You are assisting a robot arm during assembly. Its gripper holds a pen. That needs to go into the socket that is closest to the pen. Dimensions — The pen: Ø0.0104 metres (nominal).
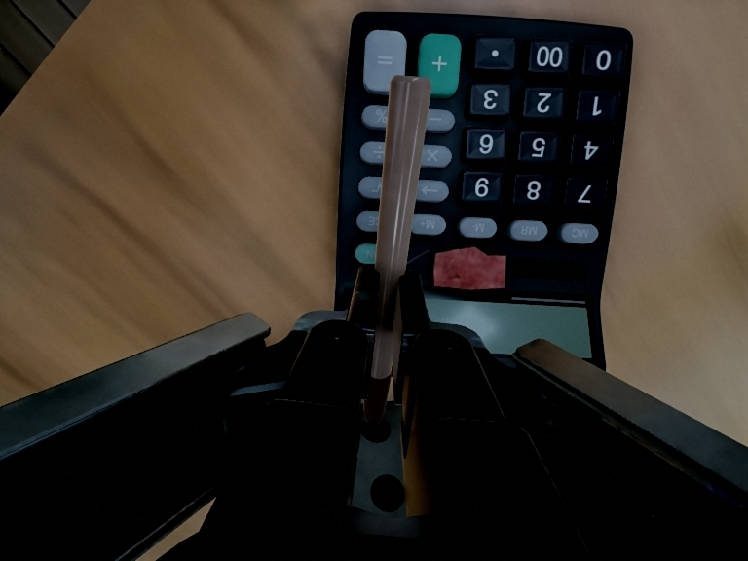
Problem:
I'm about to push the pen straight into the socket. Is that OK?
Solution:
No. Shift the pen 1.8 mm right. Then slide it straight in.
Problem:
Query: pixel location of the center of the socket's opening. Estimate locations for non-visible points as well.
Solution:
(376, 428)
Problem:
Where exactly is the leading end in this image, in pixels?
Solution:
(372, 425)
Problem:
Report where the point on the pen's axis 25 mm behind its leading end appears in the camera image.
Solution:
(376, 385)
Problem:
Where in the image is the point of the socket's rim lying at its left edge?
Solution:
(361, 426)
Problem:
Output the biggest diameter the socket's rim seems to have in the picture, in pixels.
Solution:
30
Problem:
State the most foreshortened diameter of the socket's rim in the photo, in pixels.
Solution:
27
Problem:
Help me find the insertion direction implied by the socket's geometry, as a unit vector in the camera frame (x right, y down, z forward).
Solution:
[-0.08, 0.85, 0.52]
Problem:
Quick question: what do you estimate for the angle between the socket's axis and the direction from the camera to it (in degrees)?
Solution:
34.1
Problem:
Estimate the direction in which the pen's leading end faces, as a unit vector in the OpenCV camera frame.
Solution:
[-0.07, 0.85, 0.52]
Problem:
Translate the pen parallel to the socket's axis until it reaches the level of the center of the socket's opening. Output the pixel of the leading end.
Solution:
(372, 428)
